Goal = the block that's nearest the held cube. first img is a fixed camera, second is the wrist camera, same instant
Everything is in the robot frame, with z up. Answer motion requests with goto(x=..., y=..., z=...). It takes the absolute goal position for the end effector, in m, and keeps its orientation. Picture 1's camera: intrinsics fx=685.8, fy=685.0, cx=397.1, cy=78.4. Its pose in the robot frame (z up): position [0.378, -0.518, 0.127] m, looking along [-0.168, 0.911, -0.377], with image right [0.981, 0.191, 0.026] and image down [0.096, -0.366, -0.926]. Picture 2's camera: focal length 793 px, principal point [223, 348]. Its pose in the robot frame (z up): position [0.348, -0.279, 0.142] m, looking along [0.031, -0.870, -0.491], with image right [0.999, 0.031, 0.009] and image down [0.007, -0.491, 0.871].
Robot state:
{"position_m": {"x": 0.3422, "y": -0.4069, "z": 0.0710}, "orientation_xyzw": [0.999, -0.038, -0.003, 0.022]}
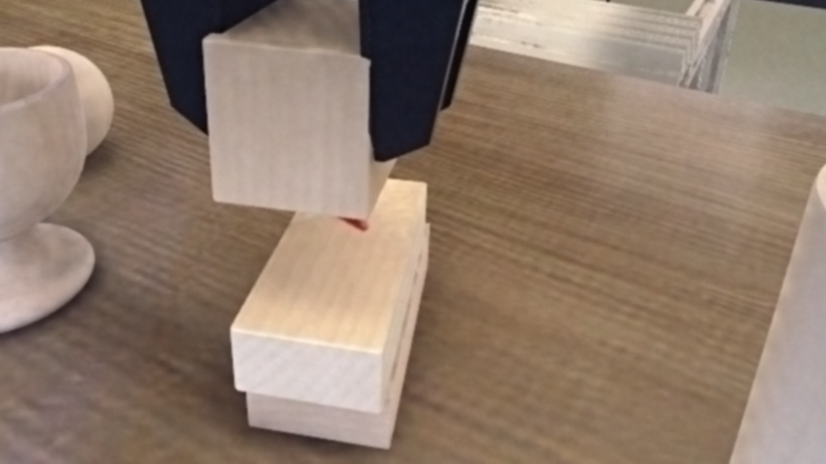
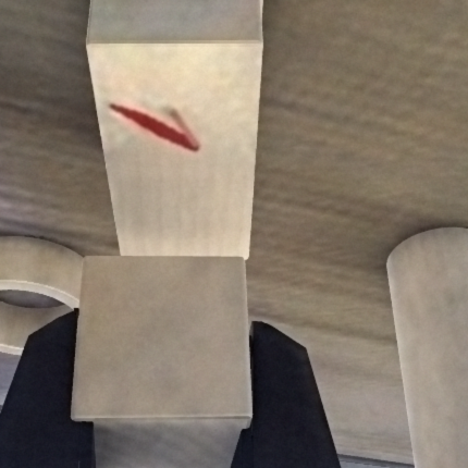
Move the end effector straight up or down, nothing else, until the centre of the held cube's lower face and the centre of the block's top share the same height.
goto(x=0.3422, y=-0.4069, z=0.0478)
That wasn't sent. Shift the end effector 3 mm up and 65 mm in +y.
goto(x=0.3422, y=-0.3419, z=0.0740)
